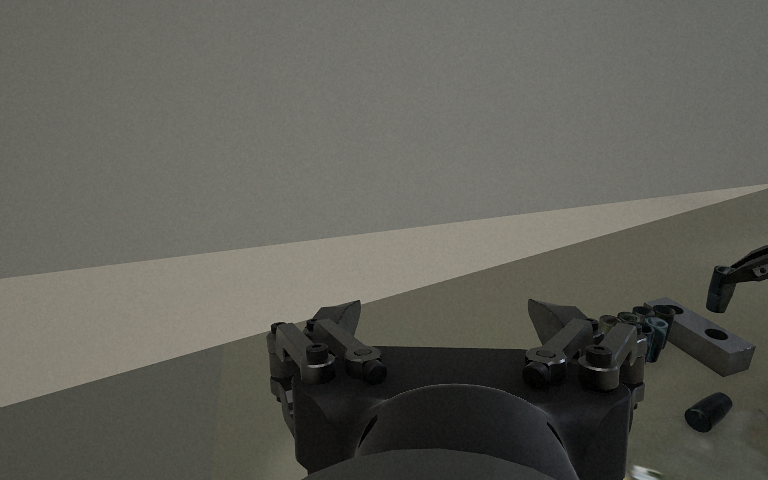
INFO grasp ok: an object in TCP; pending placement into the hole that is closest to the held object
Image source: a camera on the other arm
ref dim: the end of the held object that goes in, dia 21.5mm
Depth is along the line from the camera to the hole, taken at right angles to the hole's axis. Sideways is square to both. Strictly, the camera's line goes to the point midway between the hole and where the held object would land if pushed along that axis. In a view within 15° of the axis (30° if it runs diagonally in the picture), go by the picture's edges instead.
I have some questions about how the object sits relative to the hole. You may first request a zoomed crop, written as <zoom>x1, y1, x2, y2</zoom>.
<zoom>668, 260, 768, 360</zoom>
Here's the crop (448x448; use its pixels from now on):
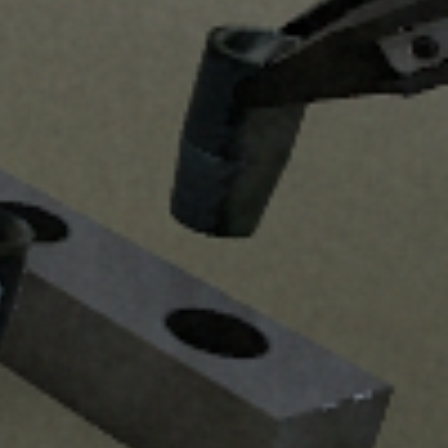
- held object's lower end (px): (212, 219)
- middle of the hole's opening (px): (216, 333)
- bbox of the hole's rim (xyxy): [165, 308, 268, 358]
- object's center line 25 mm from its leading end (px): (236, 138)
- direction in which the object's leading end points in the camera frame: [0.06, 0.91, 0.41]
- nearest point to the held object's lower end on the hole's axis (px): (241, 248)
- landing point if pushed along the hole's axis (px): (188, 302)
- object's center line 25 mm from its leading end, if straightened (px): (235, 137)
